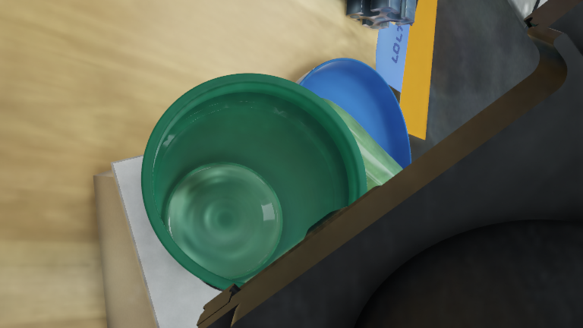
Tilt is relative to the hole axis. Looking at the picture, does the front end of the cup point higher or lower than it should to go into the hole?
lower
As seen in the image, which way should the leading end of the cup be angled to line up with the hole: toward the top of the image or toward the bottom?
top
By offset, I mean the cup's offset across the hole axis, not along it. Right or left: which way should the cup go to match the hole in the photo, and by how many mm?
Right, 8.6 mm
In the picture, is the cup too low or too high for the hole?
It's too high in the picture.
